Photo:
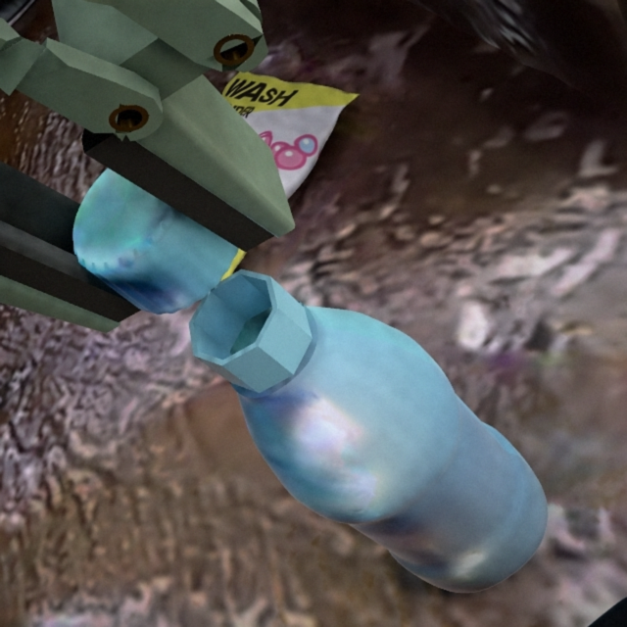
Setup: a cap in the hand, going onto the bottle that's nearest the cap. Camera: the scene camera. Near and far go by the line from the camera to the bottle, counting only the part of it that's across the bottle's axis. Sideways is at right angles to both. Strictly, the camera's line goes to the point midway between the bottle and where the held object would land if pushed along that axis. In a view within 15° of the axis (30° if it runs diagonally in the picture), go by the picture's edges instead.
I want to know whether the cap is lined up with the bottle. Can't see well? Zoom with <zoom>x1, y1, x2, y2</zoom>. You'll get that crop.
<zoom>110, 100, 400, 390</zoom>
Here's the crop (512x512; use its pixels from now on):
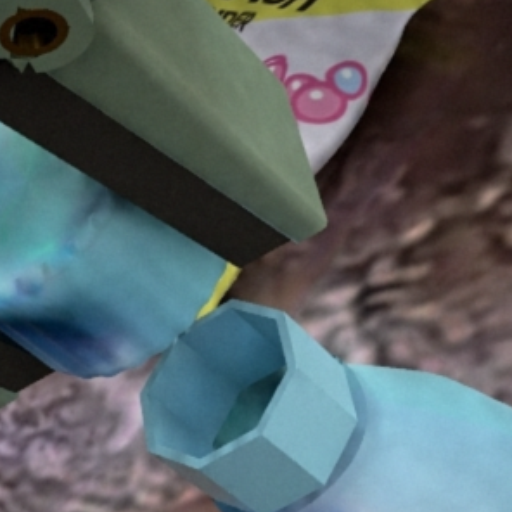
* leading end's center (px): [133, 268]
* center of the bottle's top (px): [215, 381]
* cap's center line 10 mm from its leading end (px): [81, 225]
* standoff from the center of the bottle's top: 25.3 mm
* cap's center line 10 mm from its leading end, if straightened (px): [82, 224]
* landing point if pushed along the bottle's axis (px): [246, 364]
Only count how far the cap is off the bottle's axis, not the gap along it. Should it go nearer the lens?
No
